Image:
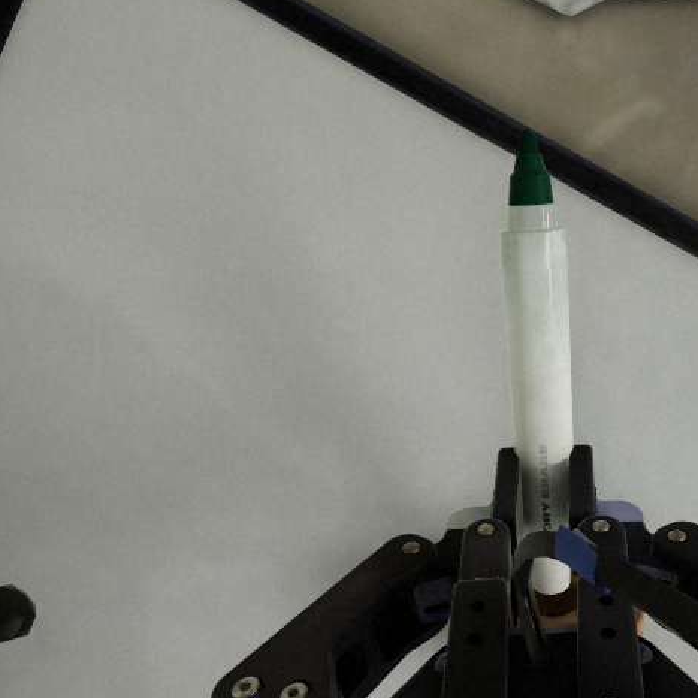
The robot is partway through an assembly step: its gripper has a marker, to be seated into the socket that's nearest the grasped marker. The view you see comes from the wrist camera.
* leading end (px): (551, 584)
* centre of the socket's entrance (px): (553, 596)
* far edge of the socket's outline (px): (551, 576)
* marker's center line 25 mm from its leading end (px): (547, 521)
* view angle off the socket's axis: 48°
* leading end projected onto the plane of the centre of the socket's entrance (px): (551, 589)
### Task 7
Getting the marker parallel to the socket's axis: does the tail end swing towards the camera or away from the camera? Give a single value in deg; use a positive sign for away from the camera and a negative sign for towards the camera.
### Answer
-6
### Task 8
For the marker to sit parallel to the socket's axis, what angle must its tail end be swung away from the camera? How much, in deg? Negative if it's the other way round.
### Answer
-6
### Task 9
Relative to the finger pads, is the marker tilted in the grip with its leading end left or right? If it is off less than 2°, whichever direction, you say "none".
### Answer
none
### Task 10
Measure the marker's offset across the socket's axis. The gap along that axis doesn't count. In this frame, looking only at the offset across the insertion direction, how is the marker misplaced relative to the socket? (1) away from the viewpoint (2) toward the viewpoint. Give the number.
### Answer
1
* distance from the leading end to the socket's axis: 3 mm
